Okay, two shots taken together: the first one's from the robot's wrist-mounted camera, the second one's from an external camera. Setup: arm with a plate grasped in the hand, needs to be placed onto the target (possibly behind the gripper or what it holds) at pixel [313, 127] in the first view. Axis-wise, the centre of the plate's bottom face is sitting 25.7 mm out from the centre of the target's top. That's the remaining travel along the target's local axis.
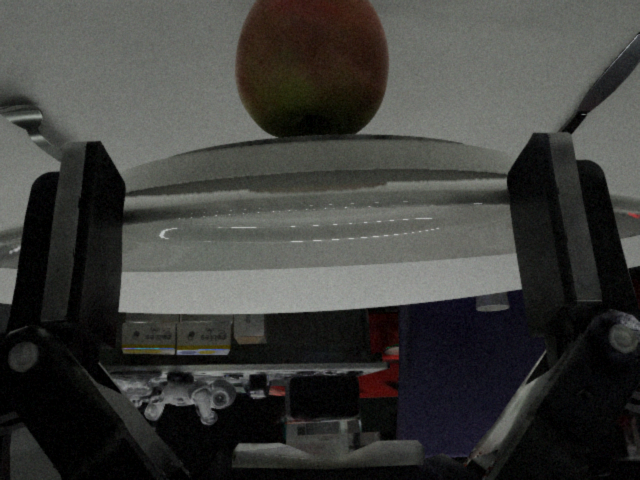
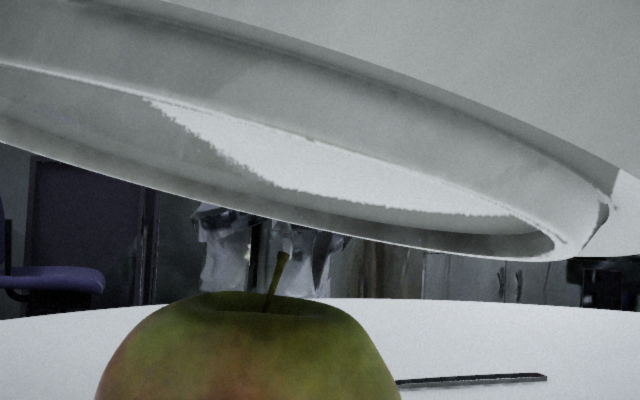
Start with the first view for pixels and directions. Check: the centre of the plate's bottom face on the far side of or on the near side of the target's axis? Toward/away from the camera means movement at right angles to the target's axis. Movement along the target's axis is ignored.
near side
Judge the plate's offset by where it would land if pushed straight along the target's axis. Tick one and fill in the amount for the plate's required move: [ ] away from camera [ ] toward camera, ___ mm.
Away from camera, 7 mm
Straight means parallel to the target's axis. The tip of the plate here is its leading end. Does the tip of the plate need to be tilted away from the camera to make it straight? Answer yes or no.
yes
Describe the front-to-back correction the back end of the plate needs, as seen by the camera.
Leaning toward the camera
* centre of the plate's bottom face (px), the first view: [315, 177]
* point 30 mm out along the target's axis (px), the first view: [316, 193]
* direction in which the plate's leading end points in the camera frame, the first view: [-0.05, -1.00, 0.09]
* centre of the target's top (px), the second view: [258, 306]
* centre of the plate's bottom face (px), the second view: [232, 187]
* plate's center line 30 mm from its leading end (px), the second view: [265, 56]
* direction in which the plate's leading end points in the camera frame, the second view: [-0.23, 0.97, -0.12]
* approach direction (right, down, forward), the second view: [-0.05, 1.00, -0.04]
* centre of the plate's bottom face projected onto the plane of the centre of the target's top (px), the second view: [224, 306]
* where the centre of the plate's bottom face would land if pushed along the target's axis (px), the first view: [312, 120]
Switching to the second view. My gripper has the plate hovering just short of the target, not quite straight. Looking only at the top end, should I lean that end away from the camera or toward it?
Toward the camera.
